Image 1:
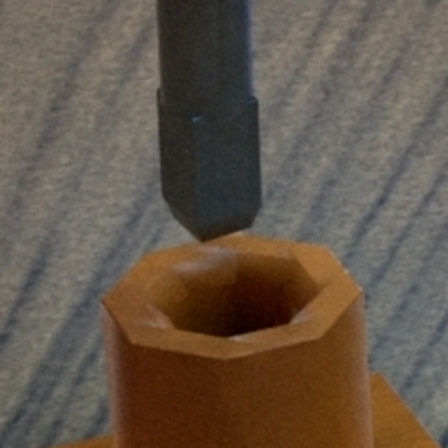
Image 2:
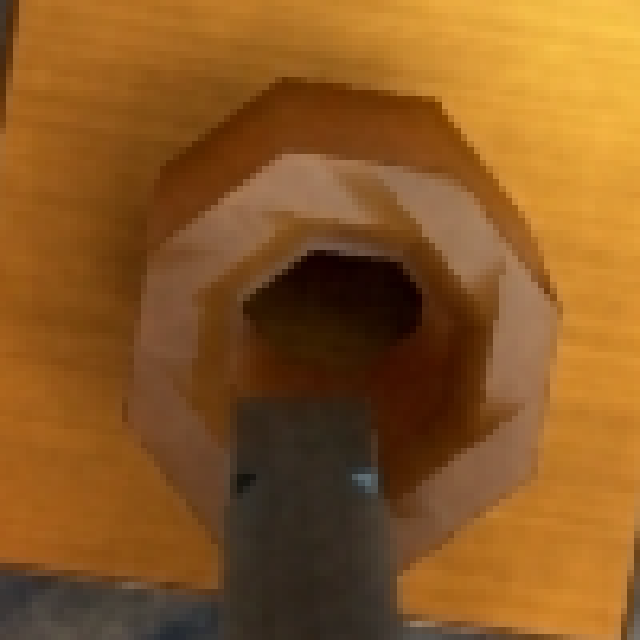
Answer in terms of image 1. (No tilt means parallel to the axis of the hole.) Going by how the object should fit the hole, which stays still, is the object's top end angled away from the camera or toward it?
The top end is angled 3.4 degrees toward the camera.

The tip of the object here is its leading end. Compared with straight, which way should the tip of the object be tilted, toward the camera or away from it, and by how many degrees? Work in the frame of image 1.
Toward the camera, 3.4°

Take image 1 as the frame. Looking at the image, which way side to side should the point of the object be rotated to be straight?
Right

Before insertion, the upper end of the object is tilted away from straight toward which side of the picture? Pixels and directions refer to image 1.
Right

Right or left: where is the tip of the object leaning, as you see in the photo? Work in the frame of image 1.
left

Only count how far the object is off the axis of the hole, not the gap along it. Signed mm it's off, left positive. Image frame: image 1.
1.4 mm

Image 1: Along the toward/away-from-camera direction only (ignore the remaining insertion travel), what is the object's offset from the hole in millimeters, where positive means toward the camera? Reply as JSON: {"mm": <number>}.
{"mm": 3.1}

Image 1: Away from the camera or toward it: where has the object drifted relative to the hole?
Toward it
